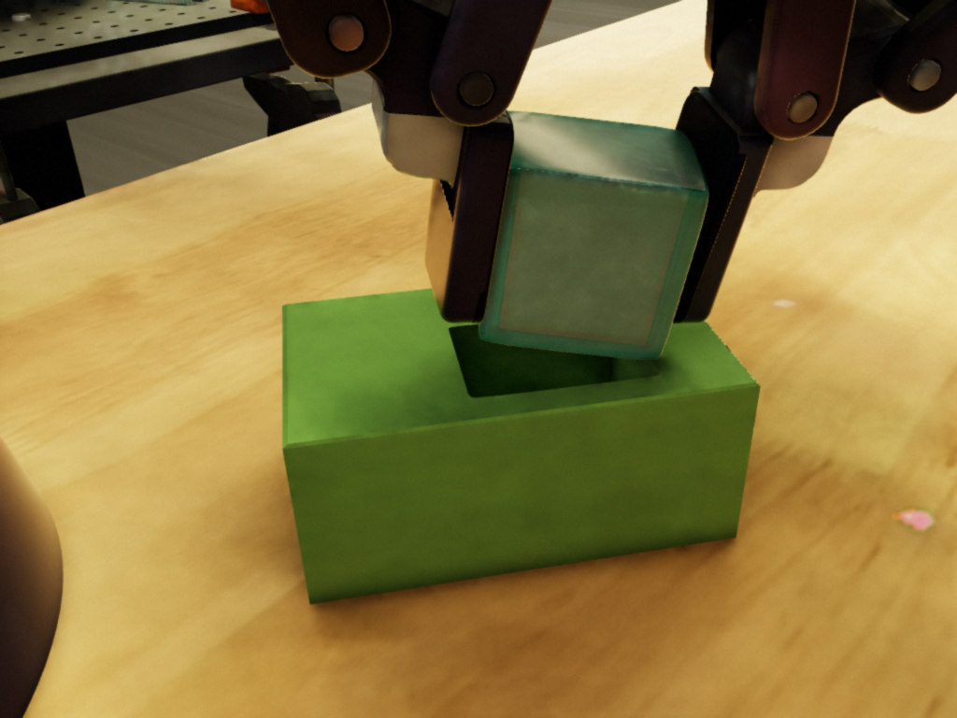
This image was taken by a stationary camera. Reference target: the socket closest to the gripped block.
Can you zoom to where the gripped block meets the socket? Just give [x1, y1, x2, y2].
[320, 80, 750, 510]
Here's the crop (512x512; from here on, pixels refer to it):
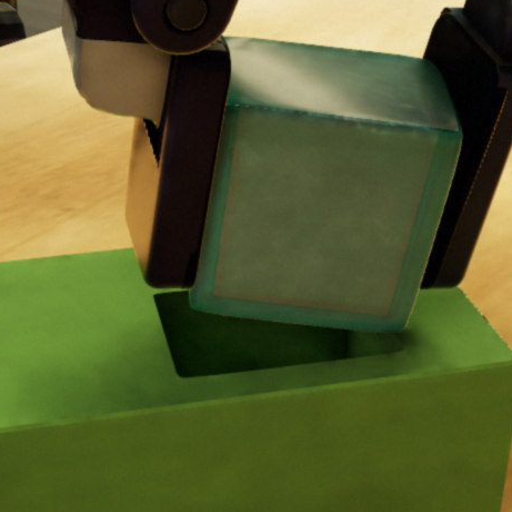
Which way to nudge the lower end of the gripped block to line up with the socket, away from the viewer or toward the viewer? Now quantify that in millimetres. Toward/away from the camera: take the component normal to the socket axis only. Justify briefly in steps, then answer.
Leading end at (290, 277), socket at (272, 321)
Gap along the axis ≈ 6.8 mm
Pushed straight in, it lands at (289, 314)
Its miss has a component of 6.8 px away from the viewer
Scale that way ≈ 3.17 px/mm
Offset = 6.8 / 3.17 = 2.1 mm
Answer: 2.1 mm toward
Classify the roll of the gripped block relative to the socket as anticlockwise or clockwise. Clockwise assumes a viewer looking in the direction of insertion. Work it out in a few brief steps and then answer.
Across its leading end, its midline runs from (187, 267) to (392, 287)
Matched to the socket, that would run from (189, 278) to (387, 276)
So it's rolled about 10° clockwise
Answer: Clockwise
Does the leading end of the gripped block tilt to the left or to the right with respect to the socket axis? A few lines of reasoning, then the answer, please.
Leading end at (290, 277)
30 mm back along its center line: (328, 105)
If it were straight, that would be at (294, 93)
The difference has a component of 33.3 px to the right
At about 7.07 px/mm, that's 33.3 / 7.07 = 4.7 mm
Its top leans asin(4.7 / 30) = 9° that way, so its leading end points to the left
Answer: Left
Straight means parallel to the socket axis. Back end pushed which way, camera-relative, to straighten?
Away from the camera.
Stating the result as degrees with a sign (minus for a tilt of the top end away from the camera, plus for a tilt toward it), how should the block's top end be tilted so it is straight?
-7°
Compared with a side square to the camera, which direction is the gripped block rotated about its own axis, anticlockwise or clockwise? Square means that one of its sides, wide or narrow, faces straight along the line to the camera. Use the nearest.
Anticlockwise
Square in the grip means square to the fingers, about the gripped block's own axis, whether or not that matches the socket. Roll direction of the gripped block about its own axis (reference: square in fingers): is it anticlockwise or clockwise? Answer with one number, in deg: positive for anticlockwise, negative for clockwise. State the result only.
-11
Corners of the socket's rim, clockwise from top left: (151, 293), (351, 270), (406, 351), (179, 380)
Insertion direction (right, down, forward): [0.03, 0.85, 0.52]
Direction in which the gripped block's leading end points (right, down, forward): [-0.12, 0.78, 0.62]
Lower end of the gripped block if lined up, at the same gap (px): (272, 284)
